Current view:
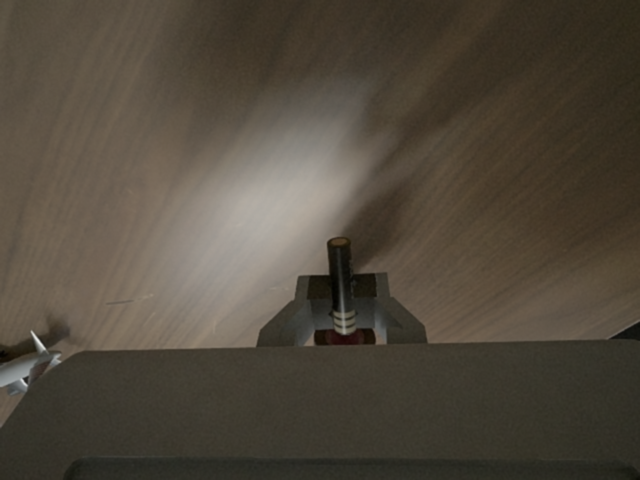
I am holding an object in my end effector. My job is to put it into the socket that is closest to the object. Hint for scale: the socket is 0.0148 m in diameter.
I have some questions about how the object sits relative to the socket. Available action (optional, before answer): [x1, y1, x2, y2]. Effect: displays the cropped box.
[270, 250, 410, 390]
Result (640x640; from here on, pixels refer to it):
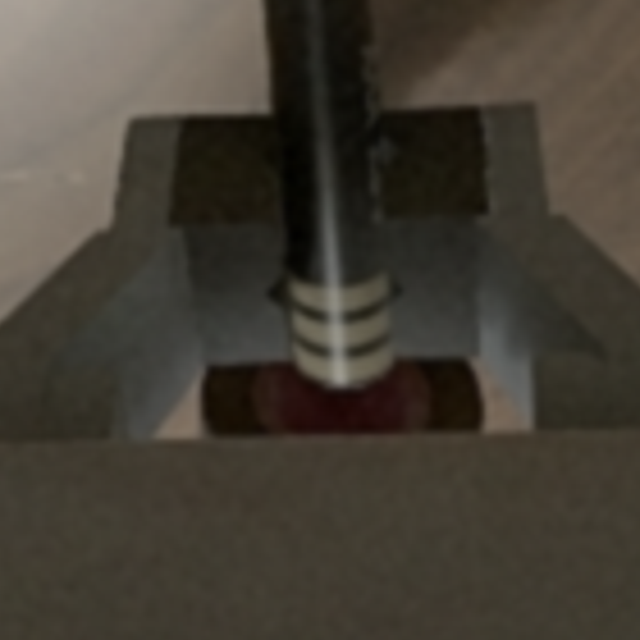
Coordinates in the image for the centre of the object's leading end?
(347, 366)
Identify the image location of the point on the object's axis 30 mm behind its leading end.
(326, 102)
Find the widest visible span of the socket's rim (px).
144 px
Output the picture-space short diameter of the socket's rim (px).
108 px
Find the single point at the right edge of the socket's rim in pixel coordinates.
(414, 400)
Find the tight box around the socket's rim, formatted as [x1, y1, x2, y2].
[270, 341, 413, 450]
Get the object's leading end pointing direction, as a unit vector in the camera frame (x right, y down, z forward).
[0.09, 0.90, 0.42]
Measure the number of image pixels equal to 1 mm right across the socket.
9.7
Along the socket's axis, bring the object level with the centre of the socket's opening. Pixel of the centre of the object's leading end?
(343, 420)
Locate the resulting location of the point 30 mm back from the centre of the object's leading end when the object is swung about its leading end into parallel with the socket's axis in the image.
(362, 134)
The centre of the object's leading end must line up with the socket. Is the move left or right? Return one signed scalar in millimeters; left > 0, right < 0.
0.3
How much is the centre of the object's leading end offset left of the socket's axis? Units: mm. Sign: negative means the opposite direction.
-0.3
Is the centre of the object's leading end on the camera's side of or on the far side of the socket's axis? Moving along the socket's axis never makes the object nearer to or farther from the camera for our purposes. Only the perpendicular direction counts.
camera's side
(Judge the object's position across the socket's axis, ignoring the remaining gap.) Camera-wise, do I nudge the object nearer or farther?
farther
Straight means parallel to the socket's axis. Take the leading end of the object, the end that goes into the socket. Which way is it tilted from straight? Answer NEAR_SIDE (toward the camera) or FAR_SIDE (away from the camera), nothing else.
NEAR_SIDE
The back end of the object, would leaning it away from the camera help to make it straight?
No
